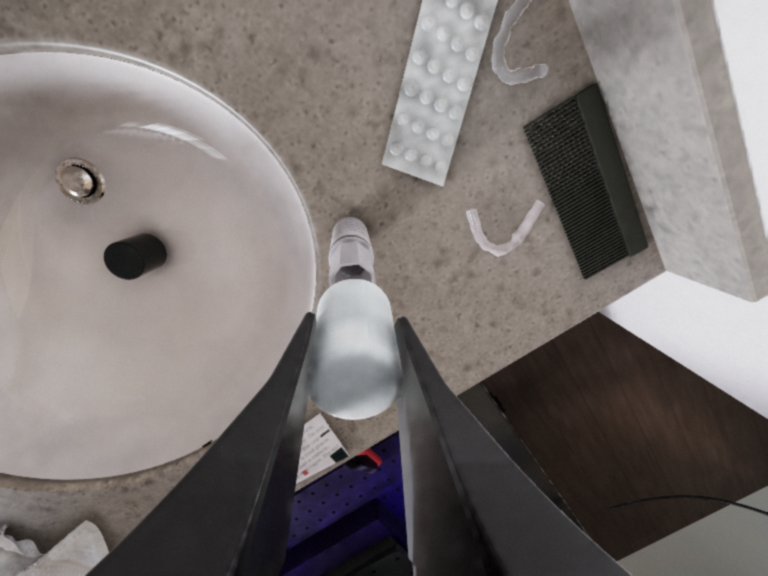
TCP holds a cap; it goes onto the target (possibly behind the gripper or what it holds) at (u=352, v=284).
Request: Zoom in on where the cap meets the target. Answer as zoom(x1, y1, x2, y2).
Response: zoom(240, 190, 460, 410)
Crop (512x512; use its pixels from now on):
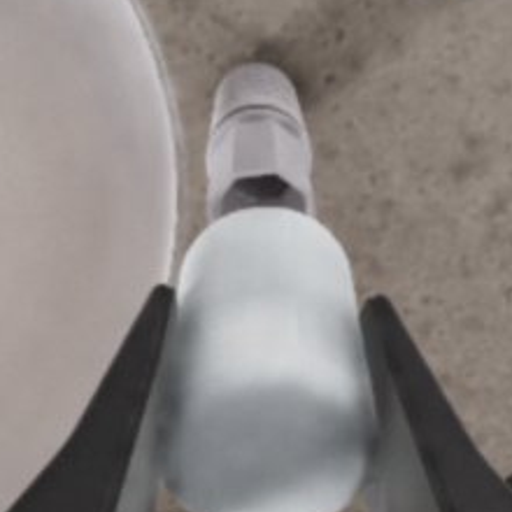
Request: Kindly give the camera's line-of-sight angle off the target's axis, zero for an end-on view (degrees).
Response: 20°
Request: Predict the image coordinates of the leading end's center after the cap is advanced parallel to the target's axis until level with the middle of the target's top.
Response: (262, 216)
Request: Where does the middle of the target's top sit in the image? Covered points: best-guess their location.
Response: (262, 220)
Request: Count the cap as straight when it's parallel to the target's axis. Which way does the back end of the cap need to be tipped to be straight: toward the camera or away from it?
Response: The back end needs to be tipped toward the camera.
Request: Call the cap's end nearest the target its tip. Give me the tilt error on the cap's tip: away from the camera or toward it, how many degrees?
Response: Toward the camera, 7°
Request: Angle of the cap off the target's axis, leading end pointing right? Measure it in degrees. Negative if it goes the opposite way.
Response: 1
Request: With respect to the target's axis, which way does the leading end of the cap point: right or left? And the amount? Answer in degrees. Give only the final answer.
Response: right, 1°
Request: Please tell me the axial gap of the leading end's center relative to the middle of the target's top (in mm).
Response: 32 mm
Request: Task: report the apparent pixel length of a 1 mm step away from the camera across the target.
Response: 4.4
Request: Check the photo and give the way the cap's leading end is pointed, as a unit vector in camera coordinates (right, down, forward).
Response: [-0.08, -0.46, 0.89]
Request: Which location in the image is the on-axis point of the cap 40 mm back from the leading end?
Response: (268, 426)
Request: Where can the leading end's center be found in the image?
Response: (266, 277)
